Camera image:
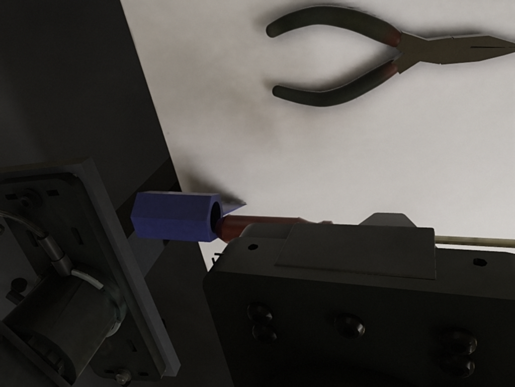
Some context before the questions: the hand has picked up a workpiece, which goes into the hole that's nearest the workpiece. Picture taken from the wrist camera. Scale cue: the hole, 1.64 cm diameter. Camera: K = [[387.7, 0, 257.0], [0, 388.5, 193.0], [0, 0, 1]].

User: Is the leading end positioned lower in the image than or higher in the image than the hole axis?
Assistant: lower
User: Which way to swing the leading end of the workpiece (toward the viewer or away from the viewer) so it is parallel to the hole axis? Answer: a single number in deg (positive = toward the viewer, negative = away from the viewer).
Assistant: 11
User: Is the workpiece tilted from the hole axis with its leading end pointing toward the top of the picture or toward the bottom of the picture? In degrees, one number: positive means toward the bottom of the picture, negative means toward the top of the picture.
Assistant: 1
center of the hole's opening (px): (215, 217)
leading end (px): (218, 228)
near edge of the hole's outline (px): (210, 216)
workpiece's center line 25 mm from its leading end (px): (263, 230)
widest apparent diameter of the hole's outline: 32 px
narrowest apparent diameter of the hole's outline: 10 px
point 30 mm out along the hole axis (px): (273, 220)
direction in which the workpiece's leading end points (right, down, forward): [-0.92, -0.01, 0.40]
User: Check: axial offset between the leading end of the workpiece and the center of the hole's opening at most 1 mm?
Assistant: yes
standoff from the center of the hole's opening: 1.0 mm
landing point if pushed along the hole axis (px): (216, 228)
